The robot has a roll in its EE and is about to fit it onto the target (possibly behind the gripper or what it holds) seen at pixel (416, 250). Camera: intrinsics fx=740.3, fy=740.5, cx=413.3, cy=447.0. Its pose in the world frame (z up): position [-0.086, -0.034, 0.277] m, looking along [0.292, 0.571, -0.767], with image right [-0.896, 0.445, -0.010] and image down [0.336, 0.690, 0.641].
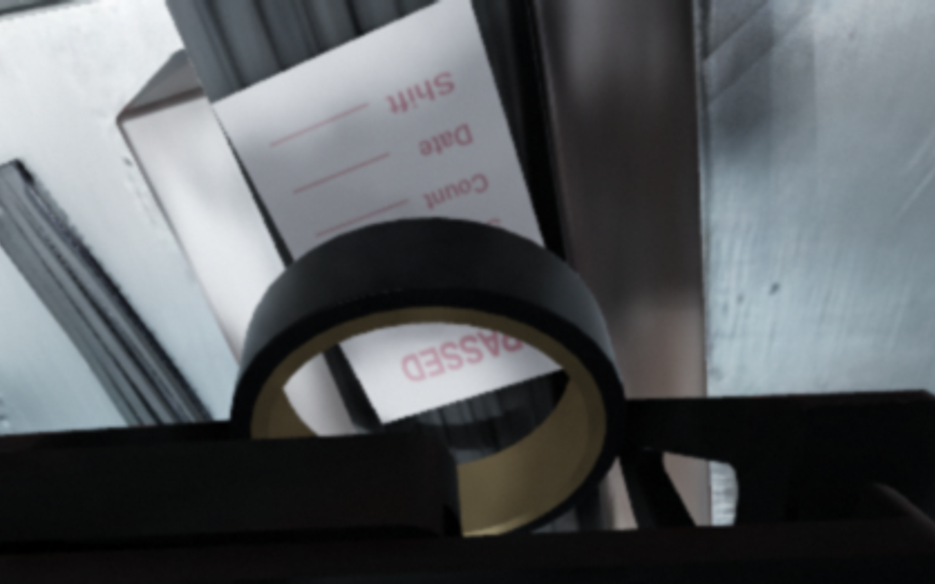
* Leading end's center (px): (425, 375)
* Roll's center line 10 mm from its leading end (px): (426, 406)
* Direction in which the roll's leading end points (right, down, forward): [-0.01, -0.75, 0.66]
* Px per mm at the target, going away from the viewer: 4.0
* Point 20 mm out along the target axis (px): (415, 291)
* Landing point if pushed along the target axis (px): (425, 335)
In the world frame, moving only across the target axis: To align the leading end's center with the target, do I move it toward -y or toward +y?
-y
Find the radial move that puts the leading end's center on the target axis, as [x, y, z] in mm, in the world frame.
[-8.0, -21.6, 0.0]
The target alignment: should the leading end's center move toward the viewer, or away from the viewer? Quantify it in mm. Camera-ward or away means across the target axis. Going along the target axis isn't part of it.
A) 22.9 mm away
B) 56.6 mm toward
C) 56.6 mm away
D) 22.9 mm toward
D
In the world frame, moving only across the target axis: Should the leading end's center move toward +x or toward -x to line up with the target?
-x
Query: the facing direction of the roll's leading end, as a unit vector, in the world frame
[-0.05, -0.15, -0.99]
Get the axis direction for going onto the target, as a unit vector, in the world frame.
[0.00, 0.00, -1.00]
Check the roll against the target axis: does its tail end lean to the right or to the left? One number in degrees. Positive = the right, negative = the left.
1
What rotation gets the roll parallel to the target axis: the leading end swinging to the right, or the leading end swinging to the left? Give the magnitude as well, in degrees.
1 degree right
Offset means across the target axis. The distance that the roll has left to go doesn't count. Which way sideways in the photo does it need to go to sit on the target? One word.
left
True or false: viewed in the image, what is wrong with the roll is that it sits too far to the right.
True
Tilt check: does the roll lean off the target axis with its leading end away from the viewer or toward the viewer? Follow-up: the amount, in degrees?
9 degrees toward
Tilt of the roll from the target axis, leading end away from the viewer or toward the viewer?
Toward
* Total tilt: 9 degrees
